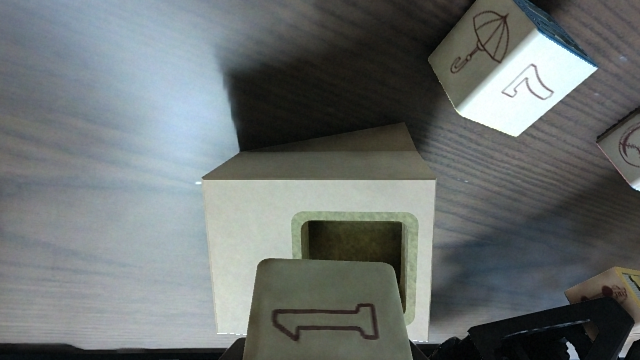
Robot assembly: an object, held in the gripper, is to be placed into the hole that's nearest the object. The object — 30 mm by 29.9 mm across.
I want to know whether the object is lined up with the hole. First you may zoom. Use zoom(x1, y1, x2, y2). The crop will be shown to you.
zoom(170, 40, 490, 360)
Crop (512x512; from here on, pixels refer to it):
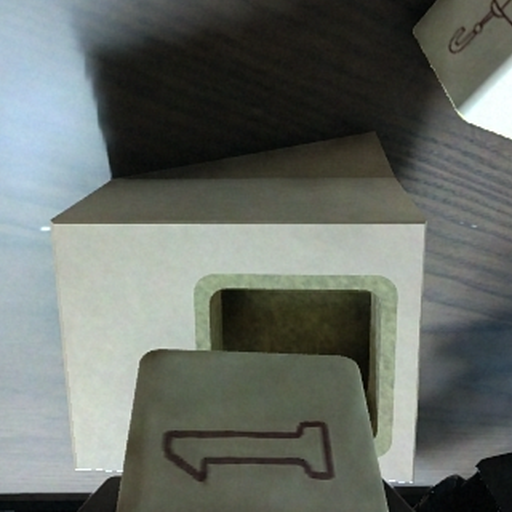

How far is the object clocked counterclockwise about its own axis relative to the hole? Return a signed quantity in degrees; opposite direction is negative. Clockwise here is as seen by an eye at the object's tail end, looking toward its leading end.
-6.0

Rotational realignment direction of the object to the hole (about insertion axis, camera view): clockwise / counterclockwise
counterclockwise

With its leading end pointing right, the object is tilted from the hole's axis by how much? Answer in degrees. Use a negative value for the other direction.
-6.9

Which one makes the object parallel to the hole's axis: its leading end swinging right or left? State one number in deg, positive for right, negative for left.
6.9

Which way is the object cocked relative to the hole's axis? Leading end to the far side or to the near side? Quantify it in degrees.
20.5° to the near side

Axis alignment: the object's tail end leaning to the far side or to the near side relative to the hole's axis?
Far side

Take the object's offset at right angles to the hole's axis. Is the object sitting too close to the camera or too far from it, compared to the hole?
Too close

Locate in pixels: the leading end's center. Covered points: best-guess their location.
x=243, y=422

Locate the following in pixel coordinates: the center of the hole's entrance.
x=294, y=368

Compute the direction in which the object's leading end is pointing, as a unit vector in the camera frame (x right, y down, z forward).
[-0.01, -0.58, 0.81]

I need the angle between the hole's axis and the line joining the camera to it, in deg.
27.0

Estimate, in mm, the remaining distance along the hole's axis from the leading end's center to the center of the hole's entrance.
30.2 mm

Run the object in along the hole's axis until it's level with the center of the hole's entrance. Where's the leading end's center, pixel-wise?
x=257, y=336

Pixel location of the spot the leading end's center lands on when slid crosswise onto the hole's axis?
x=291, y=463
